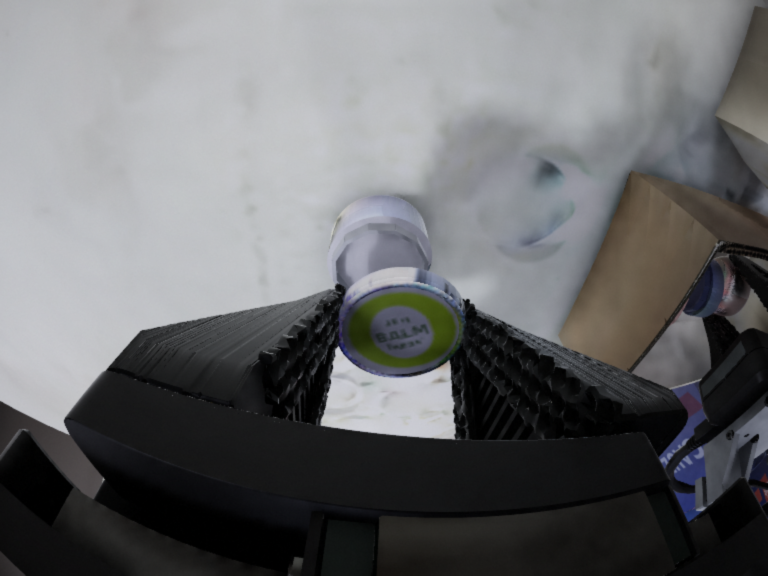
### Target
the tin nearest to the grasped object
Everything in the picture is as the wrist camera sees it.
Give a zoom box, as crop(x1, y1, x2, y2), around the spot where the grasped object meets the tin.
crop(300, 190, 530, 420)
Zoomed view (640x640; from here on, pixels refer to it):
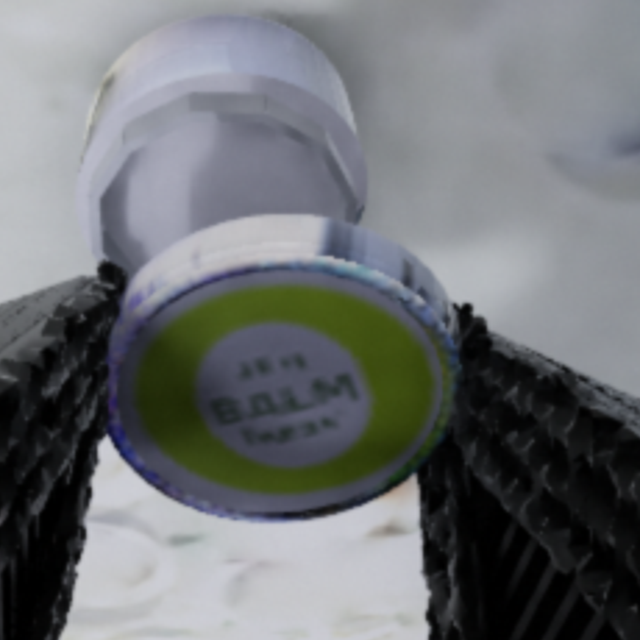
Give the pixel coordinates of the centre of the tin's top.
[223, 227]
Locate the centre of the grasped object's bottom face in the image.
[280, 367]
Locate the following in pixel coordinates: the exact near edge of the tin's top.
[211, 109]
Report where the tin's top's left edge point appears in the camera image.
[87, 238]
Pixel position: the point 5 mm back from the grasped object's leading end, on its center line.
[279, 396]
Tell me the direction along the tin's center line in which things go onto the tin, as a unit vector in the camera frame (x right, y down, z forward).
[-0.04, -0.65, 0.76]
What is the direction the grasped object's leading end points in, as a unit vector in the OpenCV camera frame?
[0.05, -0.56, 0.83]
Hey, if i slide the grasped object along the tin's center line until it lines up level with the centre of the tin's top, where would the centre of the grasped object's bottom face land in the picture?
[267, 248]
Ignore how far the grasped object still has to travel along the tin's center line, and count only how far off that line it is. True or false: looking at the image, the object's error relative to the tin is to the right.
True
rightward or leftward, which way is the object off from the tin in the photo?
rightward
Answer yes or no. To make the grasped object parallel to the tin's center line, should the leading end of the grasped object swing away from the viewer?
no
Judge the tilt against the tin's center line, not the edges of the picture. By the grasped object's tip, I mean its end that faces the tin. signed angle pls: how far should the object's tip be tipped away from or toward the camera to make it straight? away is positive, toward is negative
-7°
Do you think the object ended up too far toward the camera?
No
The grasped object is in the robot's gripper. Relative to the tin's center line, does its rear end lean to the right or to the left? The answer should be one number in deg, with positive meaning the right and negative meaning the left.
-5
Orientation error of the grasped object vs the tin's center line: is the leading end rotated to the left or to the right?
right
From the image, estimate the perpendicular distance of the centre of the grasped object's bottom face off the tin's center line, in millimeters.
6.9
